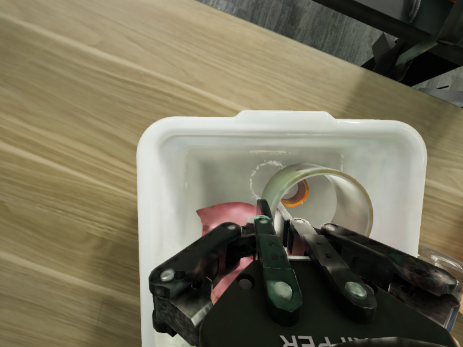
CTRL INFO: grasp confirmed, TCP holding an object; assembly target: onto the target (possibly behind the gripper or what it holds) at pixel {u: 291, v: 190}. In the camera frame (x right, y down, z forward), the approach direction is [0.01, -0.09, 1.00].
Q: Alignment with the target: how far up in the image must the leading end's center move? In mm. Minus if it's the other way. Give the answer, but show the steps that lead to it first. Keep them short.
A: Leading end at (300, 204), target at (291, 190)
Gap along the axis ≈ 48.6 mm
Pushed straight on, it lands at (287, 194)
Its miss has a component of 4.4 px down in the image
Scale that way ≈ 0.76 px/mm
Offset = 4.4 / 0.76 = 5.8 mm
So: 5.8
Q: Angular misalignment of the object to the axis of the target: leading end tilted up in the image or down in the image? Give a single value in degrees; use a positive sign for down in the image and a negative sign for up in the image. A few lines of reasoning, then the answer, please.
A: Leading end at (300, 204)
30 mm back along its center line: (312, 215)
If it were straight, that would be at (313, 213)
The difference has a component of 1.7 px down in the image
At about 1.1 px/mm, that's 1.7 / 1.1 = 1.5 mm
Its tail end leans asin(1.5 / 30) = 3° that way, so its leading end points up in the image
So: -3
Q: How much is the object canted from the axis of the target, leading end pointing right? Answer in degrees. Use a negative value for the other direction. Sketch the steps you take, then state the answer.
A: Leading end at (300, 204)
30 mm back along its center line: (312, 215)
If it were straight, that would be at (313, 213)
The difference has a component of 0.2 px left
At about 1.13 px/mm, that's 0.2 / 1.13 = 0.2 mm
Its tail end leans asin(0.2 / 30) = 0° that way
So: 0
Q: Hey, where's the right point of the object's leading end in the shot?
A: (342, 204)
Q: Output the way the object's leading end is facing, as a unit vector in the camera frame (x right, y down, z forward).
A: [0.01, -0.15, 0.99]
